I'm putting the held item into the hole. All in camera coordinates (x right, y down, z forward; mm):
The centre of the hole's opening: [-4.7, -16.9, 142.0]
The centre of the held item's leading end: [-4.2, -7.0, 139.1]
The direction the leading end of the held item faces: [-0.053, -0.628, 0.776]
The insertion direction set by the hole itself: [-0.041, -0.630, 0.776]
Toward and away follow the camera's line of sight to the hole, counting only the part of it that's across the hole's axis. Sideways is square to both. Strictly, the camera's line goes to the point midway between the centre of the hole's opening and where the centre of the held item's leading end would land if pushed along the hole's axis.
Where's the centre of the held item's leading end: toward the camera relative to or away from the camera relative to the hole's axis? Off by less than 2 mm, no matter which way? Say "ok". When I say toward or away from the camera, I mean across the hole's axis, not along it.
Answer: Away

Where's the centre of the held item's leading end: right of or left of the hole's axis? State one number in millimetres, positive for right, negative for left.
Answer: 0

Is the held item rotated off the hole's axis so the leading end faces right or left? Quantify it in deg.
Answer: Left, 1°
